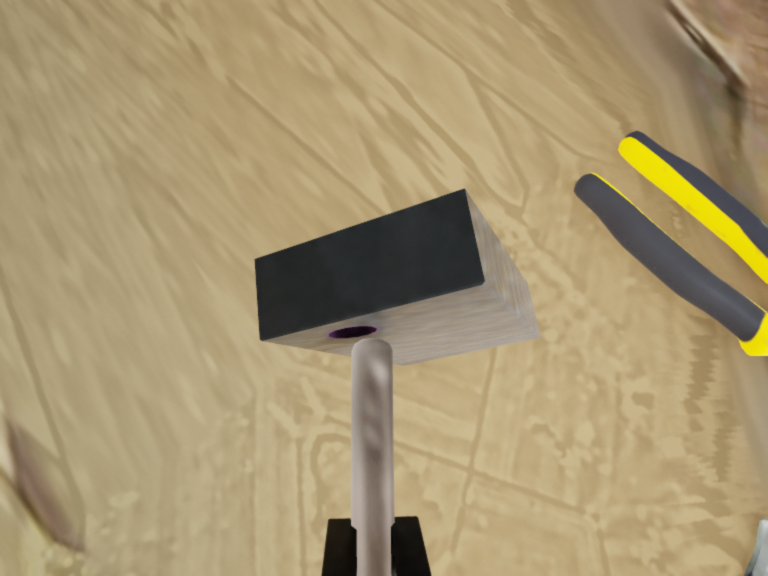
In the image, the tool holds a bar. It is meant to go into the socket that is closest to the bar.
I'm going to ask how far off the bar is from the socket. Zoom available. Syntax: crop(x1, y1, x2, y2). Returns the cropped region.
crop(300, 300, 490, 490)
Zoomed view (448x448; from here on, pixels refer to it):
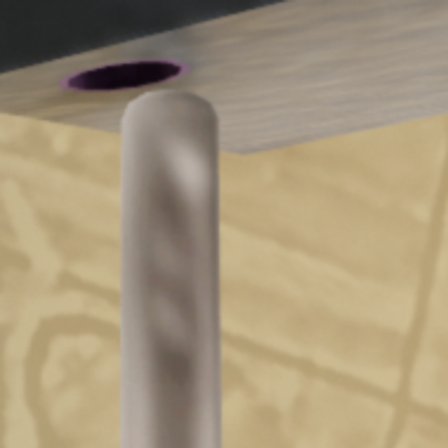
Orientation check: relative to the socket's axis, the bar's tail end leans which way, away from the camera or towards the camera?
away
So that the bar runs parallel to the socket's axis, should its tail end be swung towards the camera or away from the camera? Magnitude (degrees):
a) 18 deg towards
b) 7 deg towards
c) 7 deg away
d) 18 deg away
b
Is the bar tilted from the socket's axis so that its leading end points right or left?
right
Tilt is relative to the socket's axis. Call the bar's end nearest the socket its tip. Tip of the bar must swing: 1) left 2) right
1
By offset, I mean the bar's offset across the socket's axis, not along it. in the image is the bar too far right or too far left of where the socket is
too far right
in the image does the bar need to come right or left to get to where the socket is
left
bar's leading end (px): [168, 89]
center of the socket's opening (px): [124, 76]
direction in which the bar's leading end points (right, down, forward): [-0.02, -0.98, 0.19]
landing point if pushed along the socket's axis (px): [166, 74]
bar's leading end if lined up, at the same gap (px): [126, 91]
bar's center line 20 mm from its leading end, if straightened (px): [190, 251]
